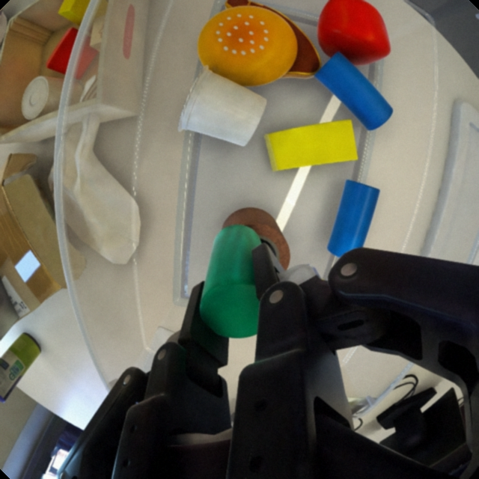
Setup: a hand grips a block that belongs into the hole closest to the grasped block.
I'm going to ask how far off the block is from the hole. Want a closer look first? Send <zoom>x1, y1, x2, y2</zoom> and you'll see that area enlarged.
<zoom>120, 160, 330, 370</zoom>
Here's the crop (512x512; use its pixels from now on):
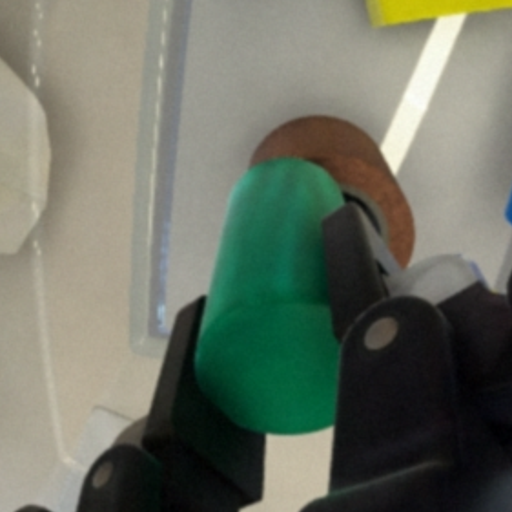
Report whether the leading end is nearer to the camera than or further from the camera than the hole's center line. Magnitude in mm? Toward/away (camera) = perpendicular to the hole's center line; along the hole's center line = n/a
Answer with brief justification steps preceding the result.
Leading end at (285, 211), hole at (324, 243)
Gap along the axis ≈ 6.7 mm
Pushed straight in, it lands at (286, 201)
Its miss has a component of 44.0 px nearer to the camera
Scale that way ≈ 3.51 px/mm
Offset = 44.0 / 3.51 = 12.5 mm
Final answer: Nearer, 12.5 mm
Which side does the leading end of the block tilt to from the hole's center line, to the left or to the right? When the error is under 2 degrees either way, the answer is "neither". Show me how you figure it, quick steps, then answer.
Leading end at (285, 211)
50 mm back along its center line: (286, 332)
If it were straight, that would be at (282, 328)
The difference has a component of 3.2 px to the right
At about 6.03 px/mm, that's 3.2 / 6.03 = 0.5 mm
Its back end leans asin(0.5 / 50) = 1° that way, so its leading end points to the left
Final answer: neither
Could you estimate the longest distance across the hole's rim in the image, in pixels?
114 px
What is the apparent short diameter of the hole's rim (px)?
102 px
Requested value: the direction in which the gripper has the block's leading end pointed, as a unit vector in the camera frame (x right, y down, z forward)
[-0.01, -0.37, 0.93]
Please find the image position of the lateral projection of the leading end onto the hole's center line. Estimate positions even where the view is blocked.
(326, 254)
